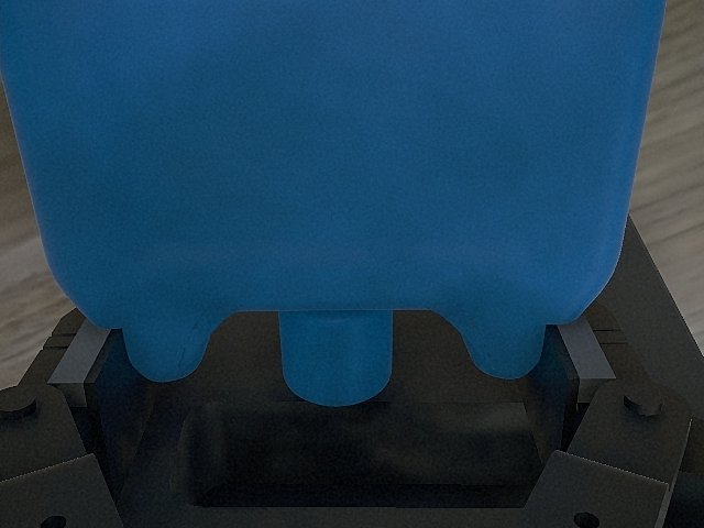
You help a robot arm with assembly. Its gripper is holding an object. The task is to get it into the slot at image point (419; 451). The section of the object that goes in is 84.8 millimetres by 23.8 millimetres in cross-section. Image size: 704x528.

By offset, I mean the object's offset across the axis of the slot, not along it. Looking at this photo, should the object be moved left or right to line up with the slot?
It should be moved right.
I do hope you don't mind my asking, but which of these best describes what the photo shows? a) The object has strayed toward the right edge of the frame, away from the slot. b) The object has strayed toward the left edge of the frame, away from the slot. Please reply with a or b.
b
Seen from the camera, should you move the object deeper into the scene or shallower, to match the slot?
Shallower
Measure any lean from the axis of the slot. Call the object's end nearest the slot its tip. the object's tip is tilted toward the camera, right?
yes
